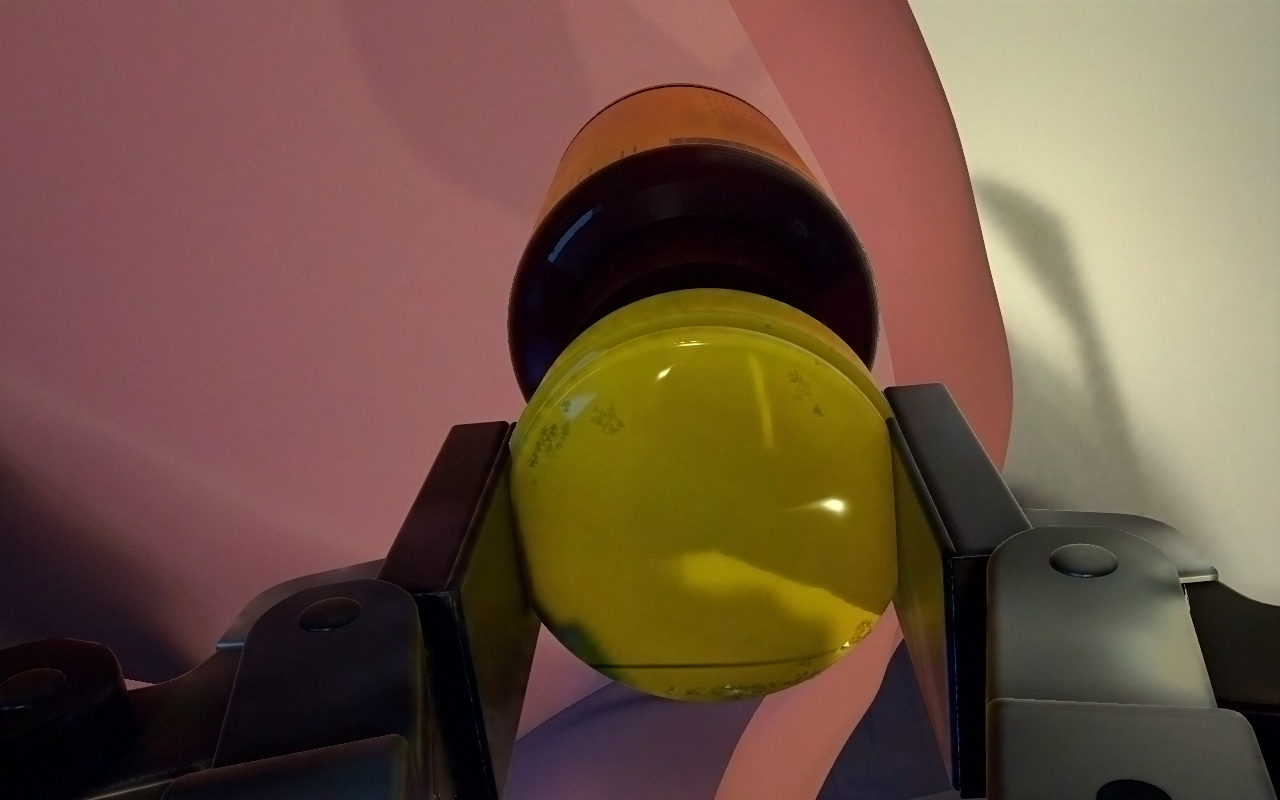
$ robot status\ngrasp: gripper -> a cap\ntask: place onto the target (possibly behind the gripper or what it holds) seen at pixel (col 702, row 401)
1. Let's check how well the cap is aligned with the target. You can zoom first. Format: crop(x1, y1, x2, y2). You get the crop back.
crop(350, 90, 990, 730)
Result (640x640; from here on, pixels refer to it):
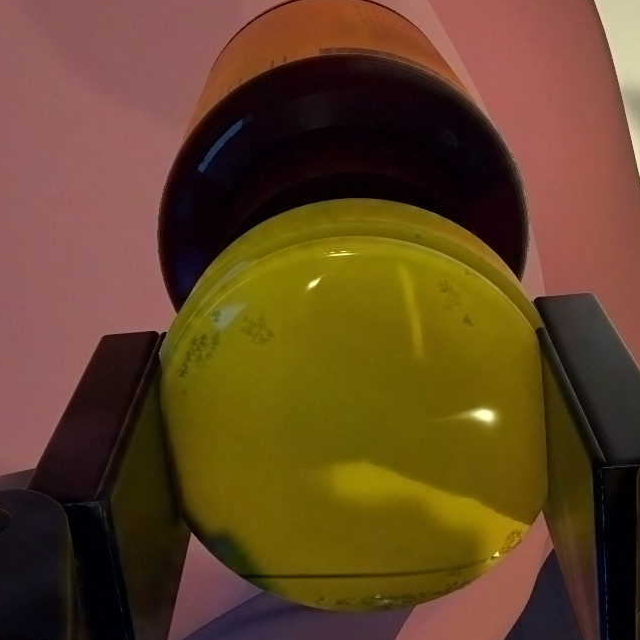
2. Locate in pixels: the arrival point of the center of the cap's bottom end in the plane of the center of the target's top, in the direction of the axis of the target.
(354, 354)
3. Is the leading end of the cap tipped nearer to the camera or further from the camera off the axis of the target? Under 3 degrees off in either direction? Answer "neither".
neither
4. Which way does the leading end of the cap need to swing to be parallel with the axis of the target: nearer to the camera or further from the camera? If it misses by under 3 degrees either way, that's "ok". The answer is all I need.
ok
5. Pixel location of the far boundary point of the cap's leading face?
(377, 546)
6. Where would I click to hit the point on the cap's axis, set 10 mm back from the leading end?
(356, 420)
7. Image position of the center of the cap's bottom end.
(357, 381)
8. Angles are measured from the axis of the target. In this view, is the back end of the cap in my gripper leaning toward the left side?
Yes
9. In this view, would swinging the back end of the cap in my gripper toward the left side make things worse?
Yes
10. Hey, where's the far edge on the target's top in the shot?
(368, 439)
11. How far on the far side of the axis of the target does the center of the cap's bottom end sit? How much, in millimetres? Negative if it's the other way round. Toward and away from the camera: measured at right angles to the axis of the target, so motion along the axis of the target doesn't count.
5.1
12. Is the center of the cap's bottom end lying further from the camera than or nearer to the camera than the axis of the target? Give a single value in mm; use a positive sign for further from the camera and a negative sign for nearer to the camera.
5.1
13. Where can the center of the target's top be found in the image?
(352, 311)
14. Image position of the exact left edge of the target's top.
(209, 328)
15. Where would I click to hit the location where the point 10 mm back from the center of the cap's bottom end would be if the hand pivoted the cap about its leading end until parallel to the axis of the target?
(362, 422)
